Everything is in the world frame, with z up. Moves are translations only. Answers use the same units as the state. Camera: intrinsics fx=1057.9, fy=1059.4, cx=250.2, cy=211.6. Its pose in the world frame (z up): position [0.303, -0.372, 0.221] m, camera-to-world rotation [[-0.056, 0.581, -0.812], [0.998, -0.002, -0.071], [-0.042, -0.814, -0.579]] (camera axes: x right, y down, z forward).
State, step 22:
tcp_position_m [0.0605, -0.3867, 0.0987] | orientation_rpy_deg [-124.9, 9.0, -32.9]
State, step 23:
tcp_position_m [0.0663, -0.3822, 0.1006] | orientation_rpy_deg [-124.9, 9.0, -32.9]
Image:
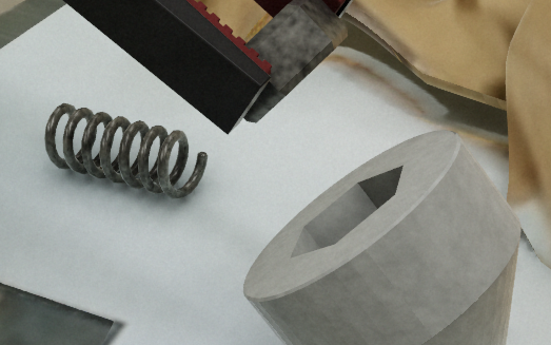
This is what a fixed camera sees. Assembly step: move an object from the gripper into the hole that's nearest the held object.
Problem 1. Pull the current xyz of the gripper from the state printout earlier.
[0.0663, -0.3822, 0.1006]

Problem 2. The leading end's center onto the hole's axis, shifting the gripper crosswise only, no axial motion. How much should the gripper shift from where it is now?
[0.0184, -0.0068, 0.0007]
